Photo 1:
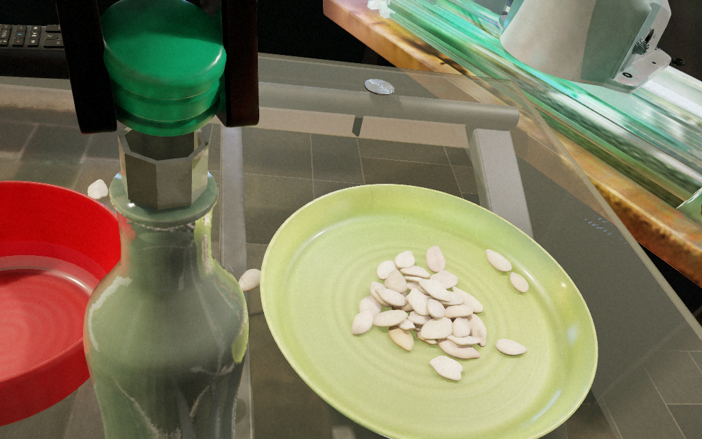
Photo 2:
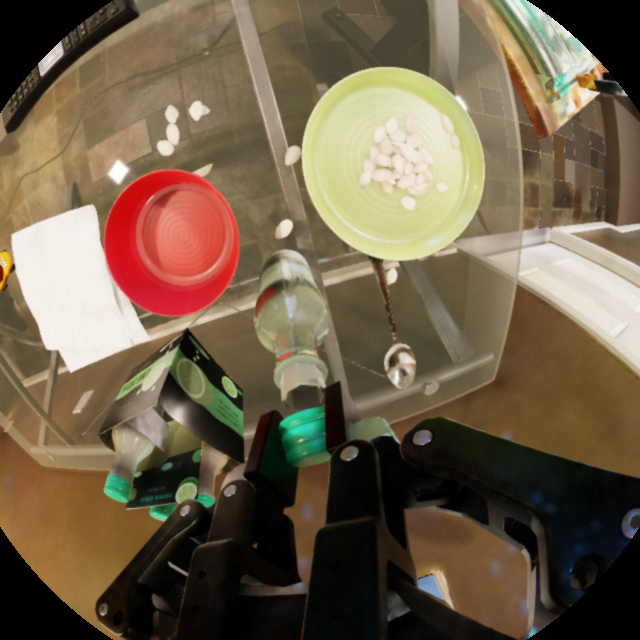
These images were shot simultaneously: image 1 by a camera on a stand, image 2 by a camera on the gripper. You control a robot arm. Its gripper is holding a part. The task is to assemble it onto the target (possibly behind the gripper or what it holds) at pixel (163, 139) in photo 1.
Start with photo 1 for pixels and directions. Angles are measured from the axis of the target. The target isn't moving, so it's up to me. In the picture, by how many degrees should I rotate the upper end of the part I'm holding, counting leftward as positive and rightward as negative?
2°
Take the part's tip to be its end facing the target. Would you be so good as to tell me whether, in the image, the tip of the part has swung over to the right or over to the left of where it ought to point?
It has swung 2° over to the left.
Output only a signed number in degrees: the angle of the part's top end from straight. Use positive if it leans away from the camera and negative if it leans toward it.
-19
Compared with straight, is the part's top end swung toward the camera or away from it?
The top end is swung toward the camera.
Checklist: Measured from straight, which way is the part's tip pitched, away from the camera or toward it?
The tip is pitched 19° away from the camera.
